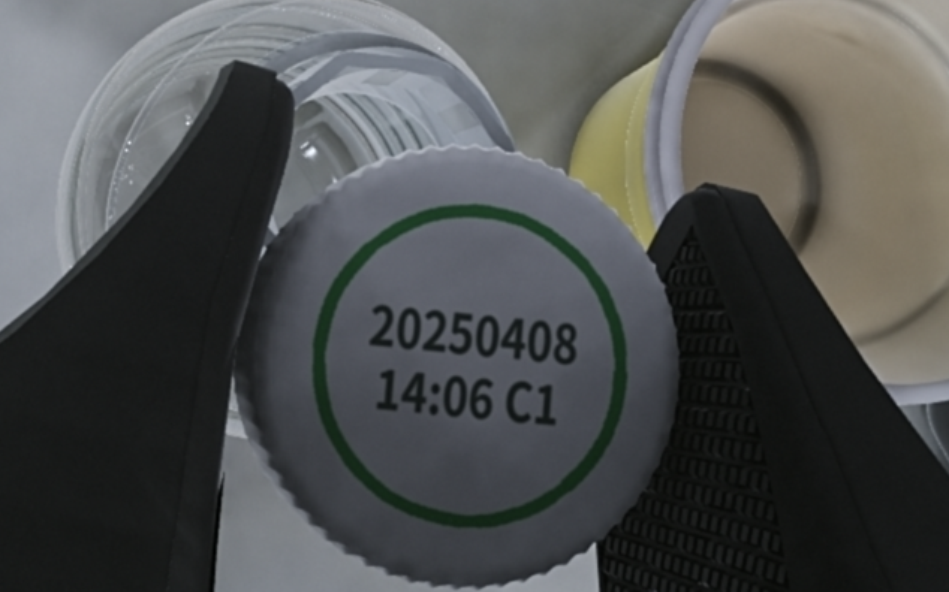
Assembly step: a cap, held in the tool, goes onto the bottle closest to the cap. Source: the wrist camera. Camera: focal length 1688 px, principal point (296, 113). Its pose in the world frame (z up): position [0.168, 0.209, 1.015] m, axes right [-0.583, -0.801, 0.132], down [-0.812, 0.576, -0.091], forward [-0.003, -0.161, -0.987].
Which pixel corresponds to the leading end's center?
(432, 359)
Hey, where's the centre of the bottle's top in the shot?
(386, 185)
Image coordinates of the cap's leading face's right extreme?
(629, 358)
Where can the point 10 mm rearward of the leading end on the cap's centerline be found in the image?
(458, 362)
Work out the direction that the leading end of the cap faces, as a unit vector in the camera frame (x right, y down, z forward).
[-0.11, 0.12, 0.99]
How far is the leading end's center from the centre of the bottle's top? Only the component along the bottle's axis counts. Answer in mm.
Hard to tell when looking along the axis: roughly 12 to 28 mm. A side view would help.
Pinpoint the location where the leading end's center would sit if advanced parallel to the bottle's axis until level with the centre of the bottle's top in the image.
(383, 347)
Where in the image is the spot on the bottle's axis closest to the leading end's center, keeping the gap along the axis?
(434, 172)
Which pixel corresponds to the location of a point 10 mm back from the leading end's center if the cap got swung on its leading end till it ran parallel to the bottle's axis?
(462, 367)
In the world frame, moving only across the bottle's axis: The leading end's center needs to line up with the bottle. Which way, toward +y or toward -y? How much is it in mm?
-y, 9 mm
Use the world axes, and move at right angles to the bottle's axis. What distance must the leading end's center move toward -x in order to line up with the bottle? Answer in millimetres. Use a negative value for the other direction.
-12
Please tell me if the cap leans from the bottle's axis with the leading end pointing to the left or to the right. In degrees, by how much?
right, 1 deg
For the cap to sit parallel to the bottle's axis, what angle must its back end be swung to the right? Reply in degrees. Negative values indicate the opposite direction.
1
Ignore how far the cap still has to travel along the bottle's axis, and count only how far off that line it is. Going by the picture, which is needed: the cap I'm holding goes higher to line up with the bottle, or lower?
higher
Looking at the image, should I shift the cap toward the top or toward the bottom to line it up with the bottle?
Shift it toward the top of the image.
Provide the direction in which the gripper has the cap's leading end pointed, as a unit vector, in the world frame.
[-0.04, 0.00, -1.00]
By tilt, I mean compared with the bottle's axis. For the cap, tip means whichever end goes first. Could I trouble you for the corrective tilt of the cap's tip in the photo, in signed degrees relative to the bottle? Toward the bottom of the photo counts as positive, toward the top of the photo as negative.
-2°
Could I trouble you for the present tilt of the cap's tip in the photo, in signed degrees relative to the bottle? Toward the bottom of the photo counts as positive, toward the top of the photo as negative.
+2°
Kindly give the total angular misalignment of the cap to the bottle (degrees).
2 deg
